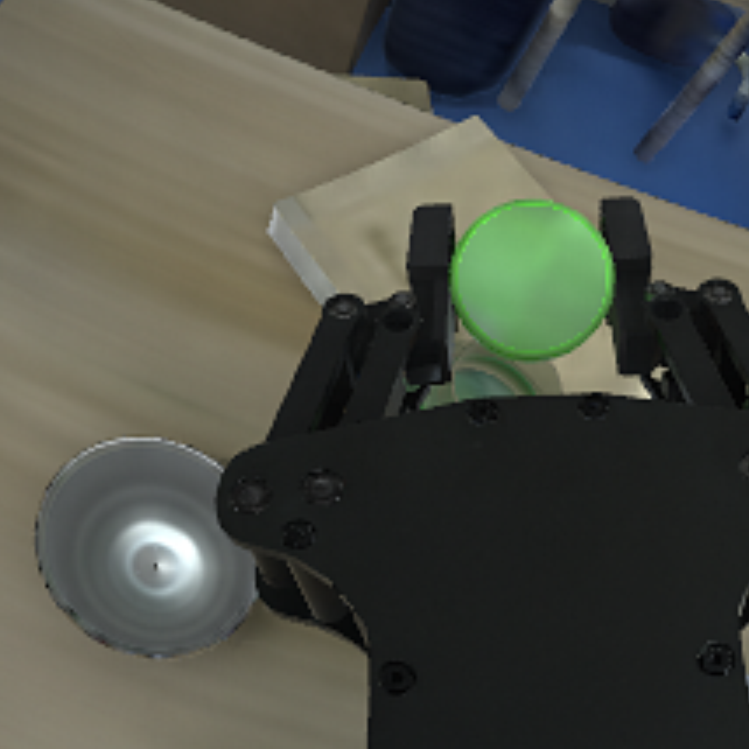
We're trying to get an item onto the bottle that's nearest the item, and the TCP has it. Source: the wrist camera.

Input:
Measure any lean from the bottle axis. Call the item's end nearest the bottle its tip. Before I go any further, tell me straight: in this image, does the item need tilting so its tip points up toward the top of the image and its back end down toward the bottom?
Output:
No

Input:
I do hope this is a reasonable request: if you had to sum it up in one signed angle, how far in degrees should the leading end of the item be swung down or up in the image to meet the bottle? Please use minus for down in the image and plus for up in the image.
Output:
-23°

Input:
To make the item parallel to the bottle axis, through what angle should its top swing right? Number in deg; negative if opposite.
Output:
+17

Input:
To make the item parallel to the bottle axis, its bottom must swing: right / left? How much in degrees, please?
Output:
Left, 17 deg

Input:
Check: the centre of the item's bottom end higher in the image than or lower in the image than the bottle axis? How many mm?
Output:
Higher, 14.6 mm

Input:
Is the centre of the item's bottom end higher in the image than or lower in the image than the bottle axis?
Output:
Higher

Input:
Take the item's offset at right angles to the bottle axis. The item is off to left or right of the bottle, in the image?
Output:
Left

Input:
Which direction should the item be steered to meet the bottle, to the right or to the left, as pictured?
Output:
It should be steered to the right.

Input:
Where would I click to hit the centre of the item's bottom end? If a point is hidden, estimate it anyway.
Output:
(530, 287)

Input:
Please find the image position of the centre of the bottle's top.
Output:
(505, 387)

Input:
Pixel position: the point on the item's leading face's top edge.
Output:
(532, 212)

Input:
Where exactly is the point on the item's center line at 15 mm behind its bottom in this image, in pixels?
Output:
(530, 277)

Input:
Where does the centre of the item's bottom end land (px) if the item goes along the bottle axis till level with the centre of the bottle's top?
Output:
(503, 323)

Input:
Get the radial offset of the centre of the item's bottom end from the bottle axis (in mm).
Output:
14.6 mm
